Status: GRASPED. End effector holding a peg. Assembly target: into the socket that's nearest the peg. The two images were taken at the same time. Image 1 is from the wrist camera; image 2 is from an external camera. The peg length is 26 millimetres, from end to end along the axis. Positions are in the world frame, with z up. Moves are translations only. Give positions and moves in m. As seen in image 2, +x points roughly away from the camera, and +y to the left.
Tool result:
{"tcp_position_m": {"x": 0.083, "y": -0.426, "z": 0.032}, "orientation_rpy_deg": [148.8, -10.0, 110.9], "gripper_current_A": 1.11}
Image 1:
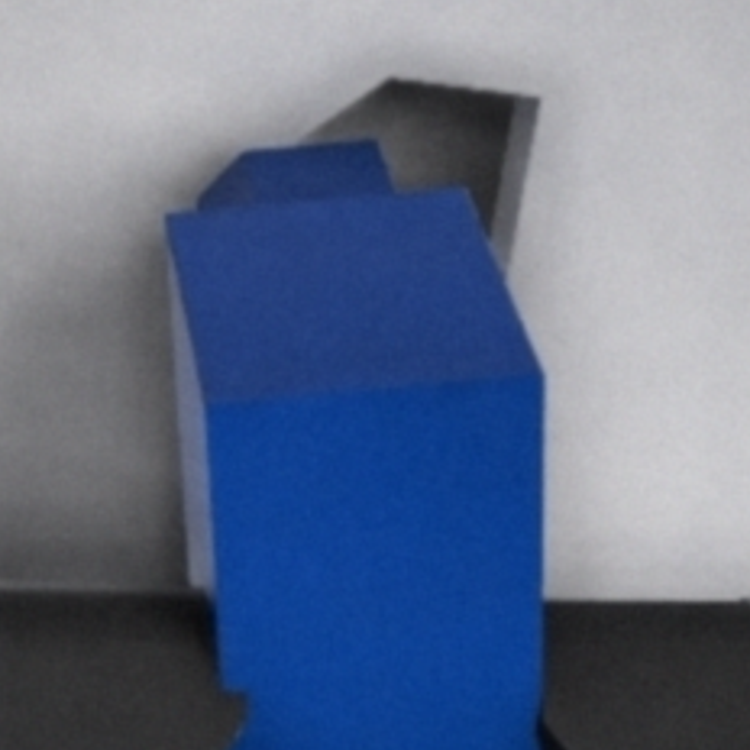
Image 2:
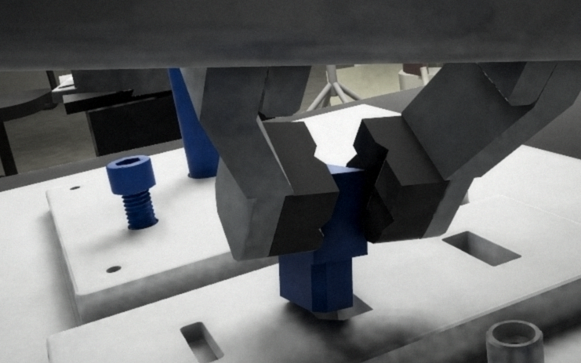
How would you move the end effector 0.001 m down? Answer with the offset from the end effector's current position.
{"x": 0.000, "y": 0.000, "z": -0.001}

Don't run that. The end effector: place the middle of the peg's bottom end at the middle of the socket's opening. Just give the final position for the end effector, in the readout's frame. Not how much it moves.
{"x": 0.086, "y": -0.429, "z": 0.030}

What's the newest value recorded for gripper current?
1.11 A
